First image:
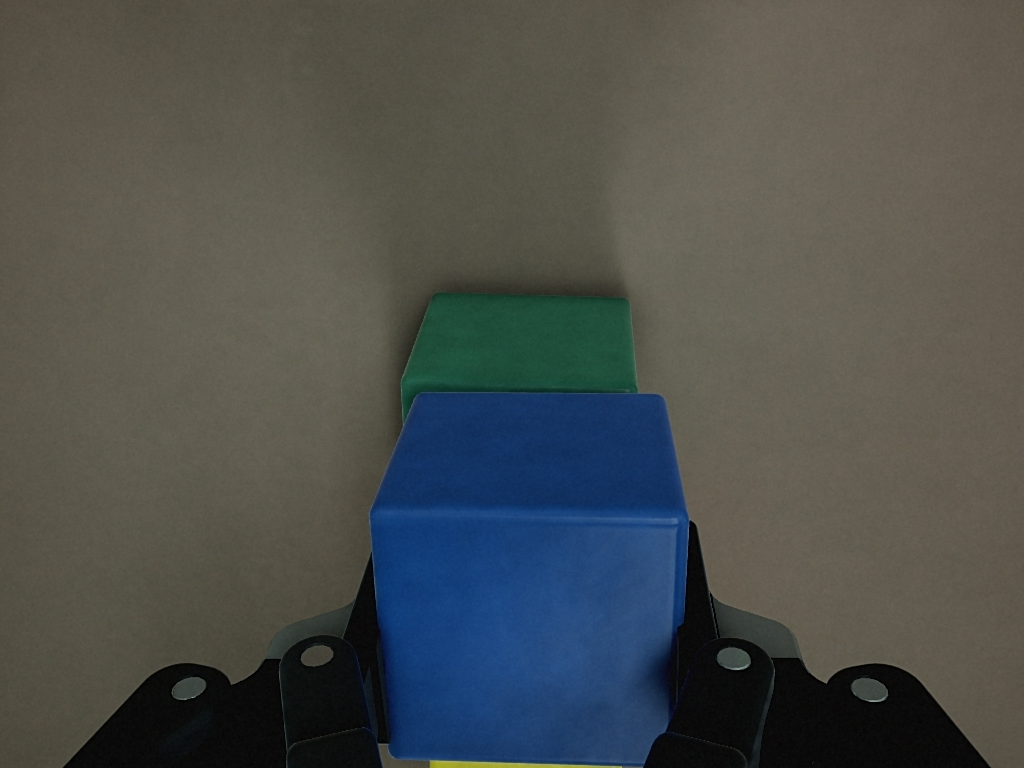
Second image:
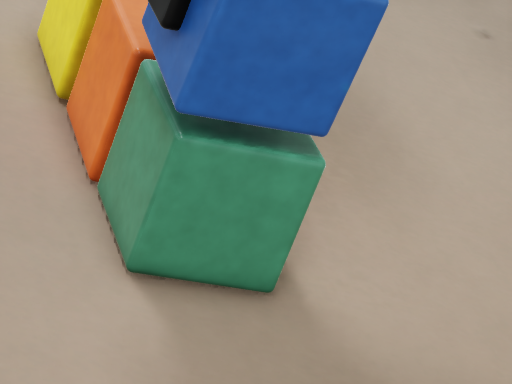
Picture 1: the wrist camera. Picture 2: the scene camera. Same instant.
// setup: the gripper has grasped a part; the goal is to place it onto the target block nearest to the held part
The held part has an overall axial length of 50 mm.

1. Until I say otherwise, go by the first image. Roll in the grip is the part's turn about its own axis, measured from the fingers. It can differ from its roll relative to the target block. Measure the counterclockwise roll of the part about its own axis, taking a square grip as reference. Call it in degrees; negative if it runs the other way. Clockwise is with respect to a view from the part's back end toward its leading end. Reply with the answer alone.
-1.4

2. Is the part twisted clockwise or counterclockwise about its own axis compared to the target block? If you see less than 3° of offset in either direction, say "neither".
neither

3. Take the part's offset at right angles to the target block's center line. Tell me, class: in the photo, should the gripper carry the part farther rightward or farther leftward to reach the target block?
It should carry it farther leftward.

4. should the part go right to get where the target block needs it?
no

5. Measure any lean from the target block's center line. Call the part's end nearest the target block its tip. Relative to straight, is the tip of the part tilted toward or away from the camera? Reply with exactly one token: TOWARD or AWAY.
AWAY

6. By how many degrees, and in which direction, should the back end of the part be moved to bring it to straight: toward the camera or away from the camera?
5.4°, away from the camera

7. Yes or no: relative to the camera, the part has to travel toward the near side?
No

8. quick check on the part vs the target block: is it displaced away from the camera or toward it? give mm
toward the camera, 3 mm

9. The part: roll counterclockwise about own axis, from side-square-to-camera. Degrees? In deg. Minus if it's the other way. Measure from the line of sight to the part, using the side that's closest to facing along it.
4.4
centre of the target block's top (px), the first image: [517, 484]
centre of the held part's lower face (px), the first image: [540, 500]
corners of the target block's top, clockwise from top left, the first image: [398, 379], [638, 387], [625, 580], [409, 571]
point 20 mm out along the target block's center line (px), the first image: [511, 539]
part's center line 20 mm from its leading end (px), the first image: [536, 551]
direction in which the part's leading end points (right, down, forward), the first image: [0.06, -0.37, 0.93]
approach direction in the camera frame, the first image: [0.07, -0.46, 0.89]
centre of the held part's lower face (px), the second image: [231, 80]
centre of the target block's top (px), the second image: [234, 108]
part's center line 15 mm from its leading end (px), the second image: [249, 39]
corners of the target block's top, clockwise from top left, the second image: [142, 55], [283, 84], [329, 162], [178, 134]
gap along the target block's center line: 1.0 cm
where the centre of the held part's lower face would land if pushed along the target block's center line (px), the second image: [220, 109]
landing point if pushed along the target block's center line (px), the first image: [542, 474]
